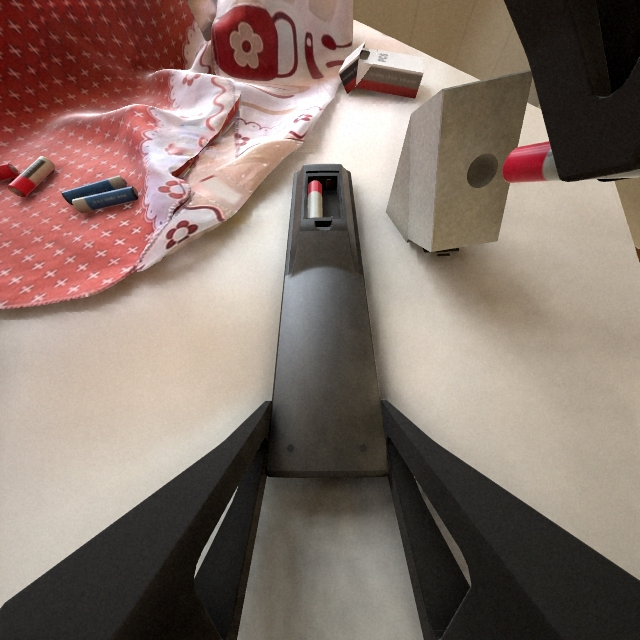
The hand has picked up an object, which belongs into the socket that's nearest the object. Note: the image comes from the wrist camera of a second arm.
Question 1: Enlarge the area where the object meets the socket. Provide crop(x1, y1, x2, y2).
crop(370, 90, 570, 290)
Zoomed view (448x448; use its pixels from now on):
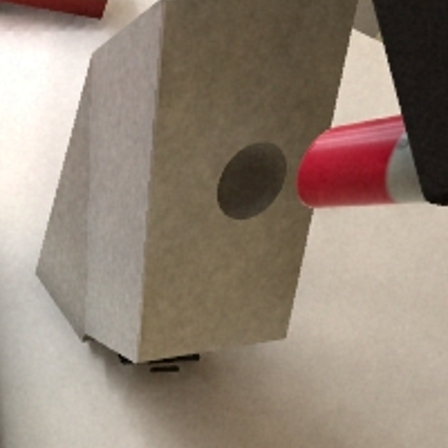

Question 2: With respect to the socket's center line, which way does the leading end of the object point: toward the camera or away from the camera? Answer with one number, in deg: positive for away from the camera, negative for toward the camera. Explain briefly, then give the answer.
If it were straight, the object would be seen about 35° from end-on
It's seen about 47° from end-on
Its rear end leans 47 - 35 = 12° away from the camera, so its leading end points toward the camera
Answer: -12

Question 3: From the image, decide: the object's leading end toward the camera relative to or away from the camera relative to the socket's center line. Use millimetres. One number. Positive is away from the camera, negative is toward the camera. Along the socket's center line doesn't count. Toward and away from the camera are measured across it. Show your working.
Leading end at (318, 169), socket at (251, 182)
Gap along the axis ≈ 34.9 mm
Pushed straight in, it lands at (198, 182)
Its miss has a component of 54.3 px toward the camera
Scale that way ≈ 4.87 px/mm
Offset = 54.3 / 4.87 = 11.1 mm
Answer: -11.1

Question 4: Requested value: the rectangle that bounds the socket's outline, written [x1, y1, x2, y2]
[217, 141, 286, 219]

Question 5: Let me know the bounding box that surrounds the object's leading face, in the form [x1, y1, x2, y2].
[288, 128, 348, 207]

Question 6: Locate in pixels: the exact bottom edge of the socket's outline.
(242, 219)

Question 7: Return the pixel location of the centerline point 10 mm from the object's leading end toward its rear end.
(386, 161)

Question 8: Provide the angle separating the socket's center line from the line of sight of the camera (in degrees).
31°

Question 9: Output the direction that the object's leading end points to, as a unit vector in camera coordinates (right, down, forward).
[-0.20, -0.47, 0.86]

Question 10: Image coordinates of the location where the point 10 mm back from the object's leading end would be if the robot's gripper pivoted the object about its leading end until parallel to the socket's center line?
(371, 163)
